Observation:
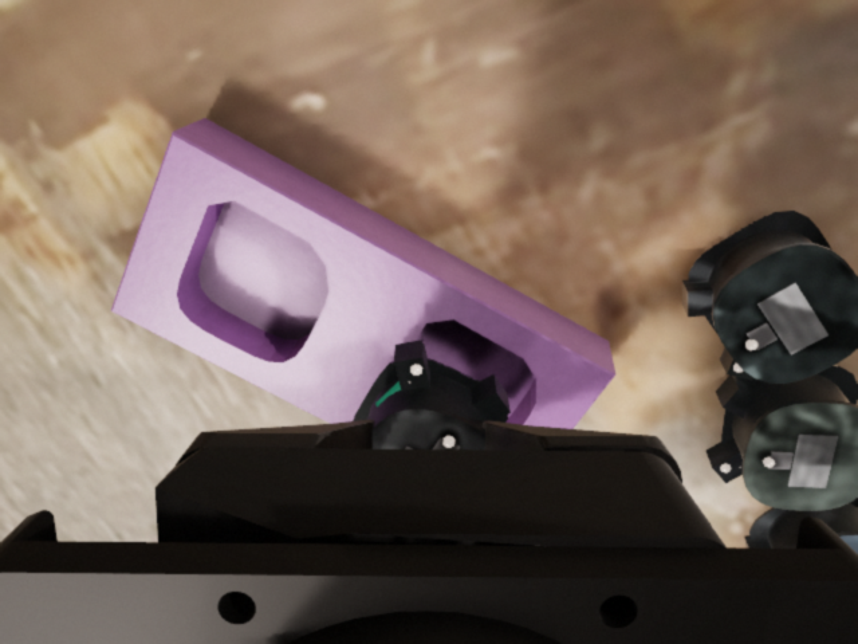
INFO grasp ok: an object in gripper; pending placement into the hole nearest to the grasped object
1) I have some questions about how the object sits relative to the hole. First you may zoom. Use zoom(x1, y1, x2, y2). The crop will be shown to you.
zoom(320, 250, 650, 580)
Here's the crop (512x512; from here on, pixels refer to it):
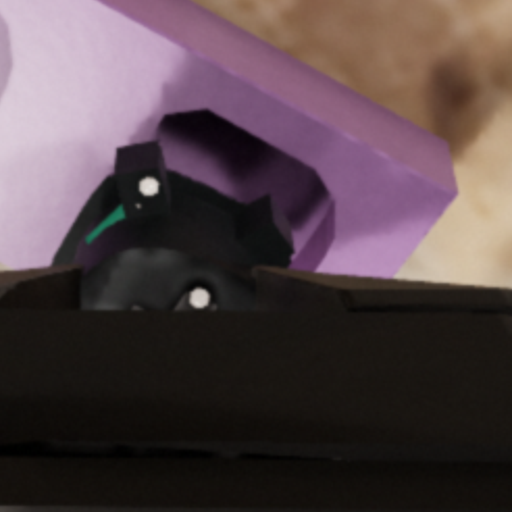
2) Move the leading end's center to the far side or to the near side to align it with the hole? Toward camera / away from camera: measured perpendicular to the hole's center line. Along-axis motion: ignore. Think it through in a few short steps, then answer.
Leading end at (173, 256), hole at (218, 229)
Gap along the axis ≈ 8.7 mm
Pushed straight in, it lands at (179, 229)
Its miss has a component of 7.1 px to the far side
Scale that way ≈ 4.86 px/mm
Offset = 7.1 / 4.86 = 1.5 mm
Answer: near side
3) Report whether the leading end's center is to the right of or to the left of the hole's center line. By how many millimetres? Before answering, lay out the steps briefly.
Leading end at (173, 256), hole at (218, 229)
Gap along the axis ≈ 8.7 mm
Pushed straight in, it lands at (179, 229)
Its miss has a component of 38.4 px left
Scale that way ≈ 5.72 px/mm
Offset = 38.4 / 5.72 = 6.7 mm
Answer: left, 6.7 mm
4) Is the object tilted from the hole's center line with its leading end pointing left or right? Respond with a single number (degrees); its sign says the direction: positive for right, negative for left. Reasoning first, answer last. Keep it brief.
Leading end at (173, 256)
10 mm back along its center line: (173, 293)
If it were straight, that would be at (165, 290)
The difference has a component of 8.1 px right
At about 6.24 px/mm, that's 8.1 / 6.24 = 1.3 mm
Its back end leans asin(1.3 / 10) = 7° that way, so its leading end points left
Answer: -7
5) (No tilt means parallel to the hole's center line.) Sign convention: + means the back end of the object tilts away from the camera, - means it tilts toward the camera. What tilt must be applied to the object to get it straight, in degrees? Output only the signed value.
-2
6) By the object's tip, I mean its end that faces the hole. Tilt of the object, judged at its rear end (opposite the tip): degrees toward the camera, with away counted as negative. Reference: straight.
-2°
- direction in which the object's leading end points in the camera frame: [0.00, -0.48, 0.88]
